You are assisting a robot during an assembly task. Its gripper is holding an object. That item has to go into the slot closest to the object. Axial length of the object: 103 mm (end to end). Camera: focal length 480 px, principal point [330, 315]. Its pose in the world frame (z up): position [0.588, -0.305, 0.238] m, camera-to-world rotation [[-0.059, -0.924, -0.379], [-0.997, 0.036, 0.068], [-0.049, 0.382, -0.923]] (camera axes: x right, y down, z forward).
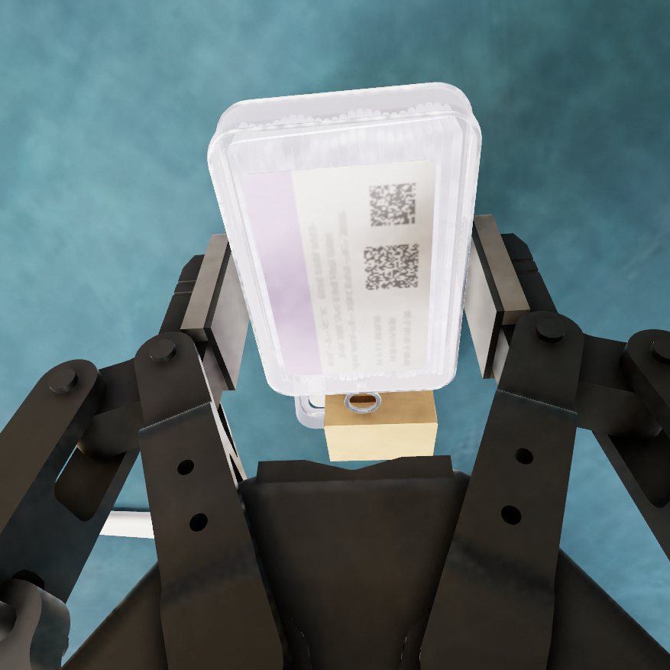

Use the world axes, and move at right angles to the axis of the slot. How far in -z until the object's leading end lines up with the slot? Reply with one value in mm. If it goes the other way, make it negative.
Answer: 5.6

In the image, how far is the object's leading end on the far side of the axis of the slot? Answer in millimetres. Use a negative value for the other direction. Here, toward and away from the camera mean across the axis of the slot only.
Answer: -6.2

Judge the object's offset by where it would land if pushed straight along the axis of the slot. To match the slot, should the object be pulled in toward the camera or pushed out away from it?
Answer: Pushed out

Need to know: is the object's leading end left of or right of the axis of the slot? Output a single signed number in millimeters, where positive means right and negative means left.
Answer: 0.3

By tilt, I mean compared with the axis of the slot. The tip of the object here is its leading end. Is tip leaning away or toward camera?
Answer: toward

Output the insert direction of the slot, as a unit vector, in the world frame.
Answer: [-0.90, -0.01, -0.43]

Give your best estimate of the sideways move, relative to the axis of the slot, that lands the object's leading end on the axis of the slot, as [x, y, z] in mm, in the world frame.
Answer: [2.6, 0.4, -5.6]

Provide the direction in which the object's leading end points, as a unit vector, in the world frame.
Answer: [-0.95, -0.02, -0.32]

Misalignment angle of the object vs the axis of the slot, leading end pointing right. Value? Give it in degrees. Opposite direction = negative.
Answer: 1

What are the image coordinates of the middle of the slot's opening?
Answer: [362, 399]

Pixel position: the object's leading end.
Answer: [363, 412]

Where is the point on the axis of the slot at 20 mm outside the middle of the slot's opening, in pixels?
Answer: [360, 366]

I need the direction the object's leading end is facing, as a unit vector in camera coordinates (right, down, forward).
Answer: [0.10, 0.75, 0.65]

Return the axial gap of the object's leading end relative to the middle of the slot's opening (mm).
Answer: 1.2

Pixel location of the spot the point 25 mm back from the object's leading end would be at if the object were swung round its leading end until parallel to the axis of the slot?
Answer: [361, 370]

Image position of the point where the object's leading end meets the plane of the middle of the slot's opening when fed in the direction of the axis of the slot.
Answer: [363, 414]

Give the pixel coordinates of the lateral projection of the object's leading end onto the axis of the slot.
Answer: [362, 397]
